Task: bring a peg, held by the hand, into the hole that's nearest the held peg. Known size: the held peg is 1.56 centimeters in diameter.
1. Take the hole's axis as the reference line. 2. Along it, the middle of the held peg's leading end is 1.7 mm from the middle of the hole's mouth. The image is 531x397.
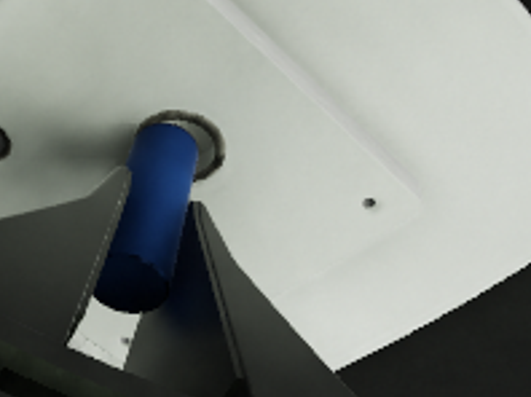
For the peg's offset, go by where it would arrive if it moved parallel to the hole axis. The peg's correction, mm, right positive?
3.2 mm
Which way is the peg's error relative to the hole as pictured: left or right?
Left
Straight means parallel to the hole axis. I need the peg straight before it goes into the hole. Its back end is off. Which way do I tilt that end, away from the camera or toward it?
Away from the camera.
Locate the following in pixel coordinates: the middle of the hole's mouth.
[179, 149]
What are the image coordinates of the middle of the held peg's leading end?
[165, 149]
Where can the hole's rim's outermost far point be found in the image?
[172, 175]
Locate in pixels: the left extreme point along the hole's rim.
[144, 140]
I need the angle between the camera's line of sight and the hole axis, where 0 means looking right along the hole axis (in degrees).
38 degrees
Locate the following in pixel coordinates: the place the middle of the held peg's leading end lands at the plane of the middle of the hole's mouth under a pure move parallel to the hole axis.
[166, 145]
